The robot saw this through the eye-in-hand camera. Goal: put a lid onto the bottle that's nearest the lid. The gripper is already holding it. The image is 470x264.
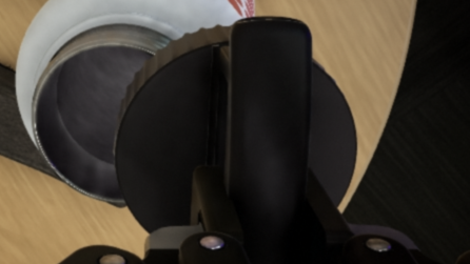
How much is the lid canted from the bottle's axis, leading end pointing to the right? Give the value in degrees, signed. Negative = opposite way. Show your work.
Leading end at [226, 132]
50 mm back along its center line: [253, 207]
If it were straight, that would be at [219, 209]
The difference has a component of 31.6 px to the right
At about 4.17 px/mm, that's 31.6 / 4.17 = 7.6 mm
Its rear end leans asin(7.6 / 50) = 9° that way, so its leading end points to the left
Final answer: -9
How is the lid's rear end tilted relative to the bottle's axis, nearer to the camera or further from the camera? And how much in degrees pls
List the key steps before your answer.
Leading end at [226, 132]
50 mm back along its center line: [253, 207]
If it were straight, that would be at [219, 209]
The difference has a component of 10.9 px nearer to the camera
At about 3.68 px/mm, that's 10.9 / 3.68 = 3.0 mm
Its rear end leans asin(3.0 / 50) = 3° that way, so its leading end points further from the camera
Final answer: Nearer, 3 degrees
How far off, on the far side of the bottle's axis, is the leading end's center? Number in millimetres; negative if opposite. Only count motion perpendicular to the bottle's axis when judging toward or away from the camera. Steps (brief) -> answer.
Leading end at [226, 132], bottle at [115, 126]
Gap along the axis ≈ 5.5 mm
Pushed straight on, it lands at [226, 125]
Its miss has a component of 31.5 px nearer to the camera
Scale that way ≈ 2.87 px/mm
Offset = 31.5 / 2.87 = 11.0 mm
Final answer: -11.0
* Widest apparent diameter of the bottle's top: 176 px
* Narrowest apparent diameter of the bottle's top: 160 px
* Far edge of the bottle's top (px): [96, 201]
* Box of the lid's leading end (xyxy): [116, 24, 336, 229]
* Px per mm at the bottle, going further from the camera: 2.8
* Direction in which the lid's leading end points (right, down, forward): [0.00, -0.35, 0.93]
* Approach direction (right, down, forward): [0.16, -0.37, 0.92]
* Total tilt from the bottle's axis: 9 degrees
